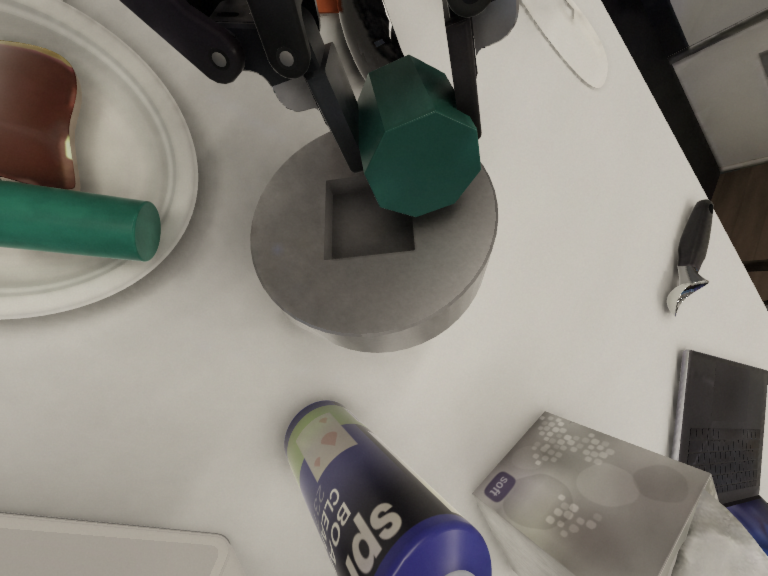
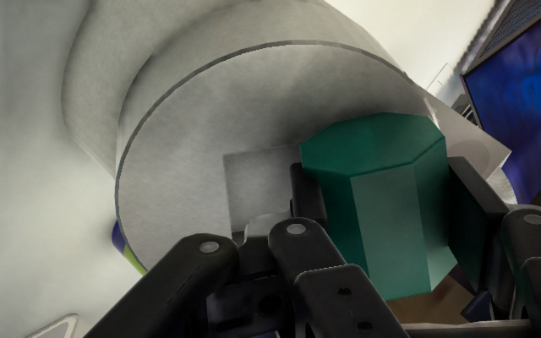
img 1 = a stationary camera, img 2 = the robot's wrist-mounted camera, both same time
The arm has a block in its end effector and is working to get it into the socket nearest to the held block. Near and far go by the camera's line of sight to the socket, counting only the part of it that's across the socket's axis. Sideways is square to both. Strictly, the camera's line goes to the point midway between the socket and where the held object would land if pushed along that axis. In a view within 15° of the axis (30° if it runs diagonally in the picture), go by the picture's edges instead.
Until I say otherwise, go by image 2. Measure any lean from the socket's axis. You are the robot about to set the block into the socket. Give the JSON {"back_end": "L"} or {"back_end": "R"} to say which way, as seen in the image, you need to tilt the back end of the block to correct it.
{"back_end": "R"}
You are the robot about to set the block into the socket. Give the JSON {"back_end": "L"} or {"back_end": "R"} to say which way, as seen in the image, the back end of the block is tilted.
{"back_end": "L"}
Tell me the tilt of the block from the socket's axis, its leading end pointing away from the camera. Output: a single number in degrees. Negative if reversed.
13.3
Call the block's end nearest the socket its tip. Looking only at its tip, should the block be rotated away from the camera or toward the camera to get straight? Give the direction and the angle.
Toward the camera, 13.3°
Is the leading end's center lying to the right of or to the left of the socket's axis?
Right
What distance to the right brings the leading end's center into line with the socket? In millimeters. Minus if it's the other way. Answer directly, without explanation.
-27.3
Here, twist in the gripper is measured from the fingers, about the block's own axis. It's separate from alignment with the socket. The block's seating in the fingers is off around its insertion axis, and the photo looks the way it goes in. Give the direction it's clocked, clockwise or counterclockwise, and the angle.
counterclockwise, 11.0°
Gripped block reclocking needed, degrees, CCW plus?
-11.0°
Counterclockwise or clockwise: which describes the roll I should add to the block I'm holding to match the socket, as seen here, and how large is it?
Clockwise, 9.4°.
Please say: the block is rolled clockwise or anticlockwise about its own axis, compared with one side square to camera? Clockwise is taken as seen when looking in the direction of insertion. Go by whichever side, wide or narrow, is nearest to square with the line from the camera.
Clockwise
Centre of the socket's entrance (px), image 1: (367, 212)
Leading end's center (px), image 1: (423, 178)
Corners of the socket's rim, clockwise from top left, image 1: (325, 180), (408, 168), (415, 250), (323, 260)
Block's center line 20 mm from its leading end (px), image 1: (411, 137)
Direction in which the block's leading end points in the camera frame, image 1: [0.32, 0.50, 0.80]
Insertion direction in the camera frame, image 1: [0.16, 0.36, 0.92]
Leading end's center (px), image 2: (367, 174)
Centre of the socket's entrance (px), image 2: (286, 197)
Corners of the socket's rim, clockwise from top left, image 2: (222, 154), (343, 136), (340, 235), (233, 253)
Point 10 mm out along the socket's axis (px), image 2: (292, 216)
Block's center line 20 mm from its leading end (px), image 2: (379, 204)
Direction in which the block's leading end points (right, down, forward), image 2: [-0.02, -0.42, 0.91]
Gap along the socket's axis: 6.4 mm
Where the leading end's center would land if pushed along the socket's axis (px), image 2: (361, 163)
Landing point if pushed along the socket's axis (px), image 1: (424, 188)
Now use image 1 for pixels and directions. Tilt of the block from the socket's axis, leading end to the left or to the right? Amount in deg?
Right, 8.1 degrees
